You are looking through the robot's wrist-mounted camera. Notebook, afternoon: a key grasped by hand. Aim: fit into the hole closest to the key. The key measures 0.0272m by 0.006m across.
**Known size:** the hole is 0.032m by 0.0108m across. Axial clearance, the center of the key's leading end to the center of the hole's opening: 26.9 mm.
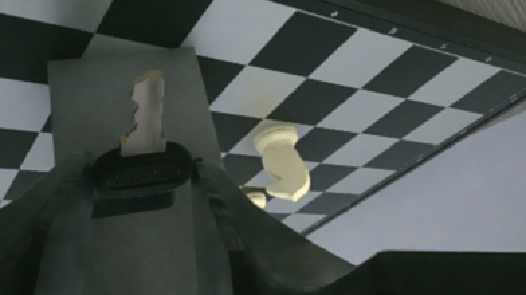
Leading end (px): (142, 189)
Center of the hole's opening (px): (128, 198)
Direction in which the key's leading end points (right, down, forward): [-0.08, 0.43, 0.90]
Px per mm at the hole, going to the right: 3.0
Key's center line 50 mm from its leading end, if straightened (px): (141, 86)
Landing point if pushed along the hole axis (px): (142, 224)
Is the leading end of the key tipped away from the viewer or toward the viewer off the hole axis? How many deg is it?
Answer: Away, 6 degrees
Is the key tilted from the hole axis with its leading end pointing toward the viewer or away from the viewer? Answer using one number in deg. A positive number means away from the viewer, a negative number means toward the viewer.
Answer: 6
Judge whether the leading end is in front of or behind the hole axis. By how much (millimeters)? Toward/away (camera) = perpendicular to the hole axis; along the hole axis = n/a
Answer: In front, 9.5 mm
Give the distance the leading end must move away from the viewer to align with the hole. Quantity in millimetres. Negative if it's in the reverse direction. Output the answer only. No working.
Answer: 9.5
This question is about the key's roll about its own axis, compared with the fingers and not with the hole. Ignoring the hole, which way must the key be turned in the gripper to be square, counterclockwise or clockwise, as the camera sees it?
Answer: It must be turned clockwise in the gripper.
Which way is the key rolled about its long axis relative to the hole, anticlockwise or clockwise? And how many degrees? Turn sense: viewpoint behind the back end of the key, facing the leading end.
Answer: 0 degrees
